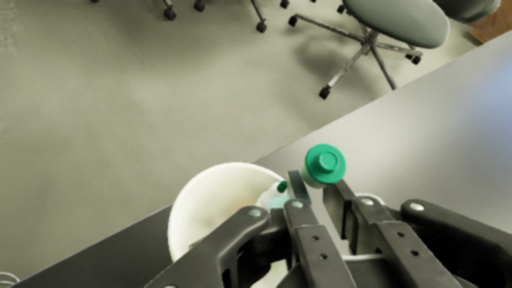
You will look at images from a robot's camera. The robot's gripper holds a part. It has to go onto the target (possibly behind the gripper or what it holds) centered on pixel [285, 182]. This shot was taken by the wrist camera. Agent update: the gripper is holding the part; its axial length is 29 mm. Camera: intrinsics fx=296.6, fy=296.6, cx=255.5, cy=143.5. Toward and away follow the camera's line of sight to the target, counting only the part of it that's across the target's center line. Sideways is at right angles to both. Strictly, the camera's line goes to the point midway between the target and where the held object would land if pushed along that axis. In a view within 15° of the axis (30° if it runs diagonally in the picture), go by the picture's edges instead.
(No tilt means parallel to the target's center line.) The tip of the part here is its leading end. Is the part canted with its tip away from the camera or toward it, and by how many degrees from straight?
Tip away from the camera, 23°

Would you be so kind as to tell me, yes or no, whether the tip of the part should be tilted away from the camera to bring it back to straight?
No

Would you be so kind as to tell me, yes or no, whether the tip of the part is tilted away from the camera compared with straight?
Yes

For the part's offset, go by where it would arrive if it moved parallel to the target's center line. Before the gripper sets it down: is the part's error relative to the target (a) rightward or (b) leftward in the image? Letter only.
a
